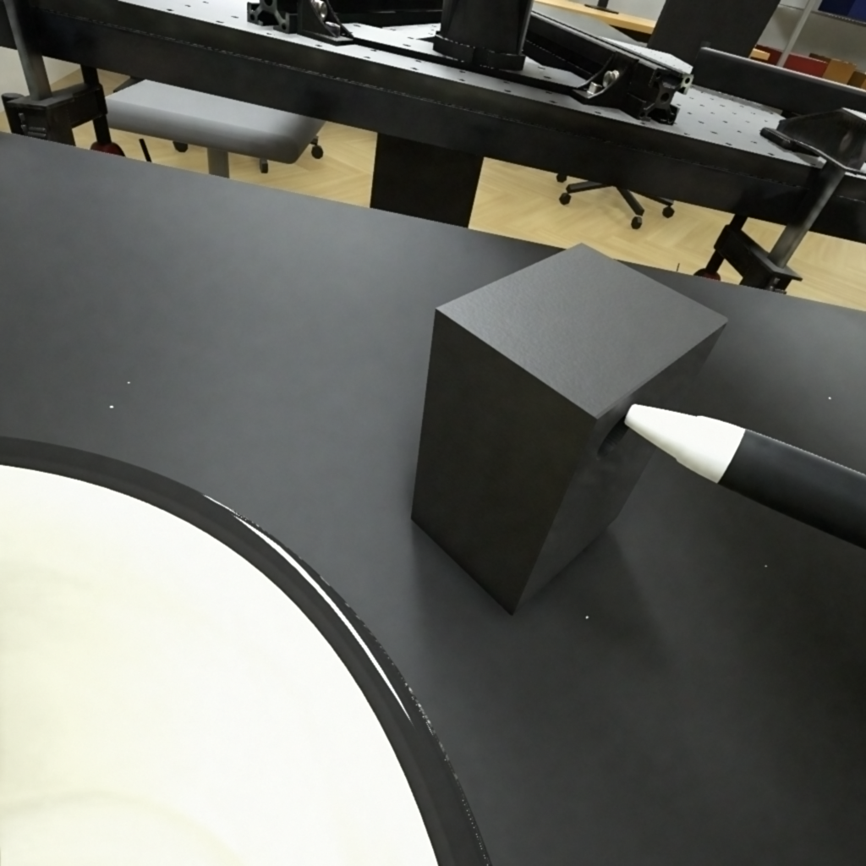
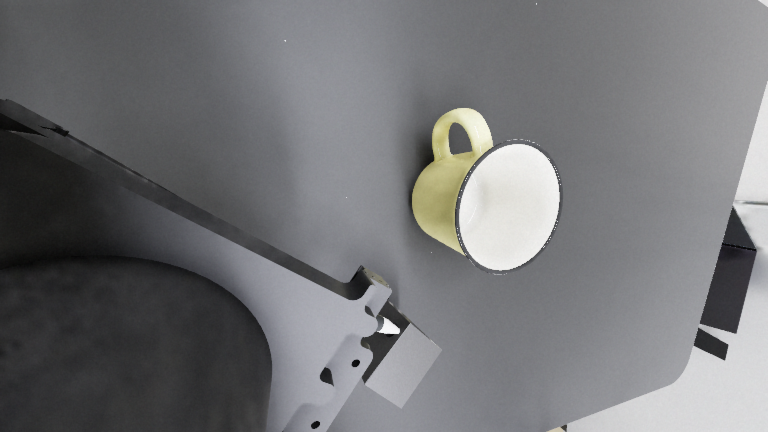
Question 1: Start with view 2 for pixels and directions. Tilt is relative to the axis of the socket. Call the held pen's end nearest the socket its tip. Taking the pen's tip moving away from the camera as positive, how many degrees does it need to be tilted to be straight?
-3°
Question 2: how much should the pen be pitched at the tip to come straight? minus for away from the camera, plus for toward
+3°
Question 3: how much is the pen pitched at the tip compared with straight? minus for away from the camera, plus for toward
-3°
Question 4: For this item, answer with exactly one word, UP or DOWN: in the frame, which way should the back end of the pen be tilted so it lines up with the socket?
UP
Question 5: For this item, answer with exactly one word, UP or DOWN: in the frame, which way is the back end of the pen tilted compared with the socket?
DOWN
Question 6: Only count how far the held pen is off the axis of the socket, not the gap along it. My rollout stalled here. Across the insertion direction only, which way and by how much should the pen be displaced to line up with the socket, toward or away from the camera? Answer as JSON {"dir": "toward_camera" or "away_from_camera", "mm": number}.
{"dir": "away_from_camera", "mm": 9.3}
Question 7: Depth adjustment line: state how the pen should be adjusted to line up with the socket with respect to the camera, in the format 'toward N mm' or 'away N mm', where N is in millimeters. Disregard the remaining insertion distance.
away 9.3 mm
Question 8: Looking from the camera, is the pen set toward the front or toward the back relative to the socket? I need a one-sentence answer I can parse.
It is set toward the front.
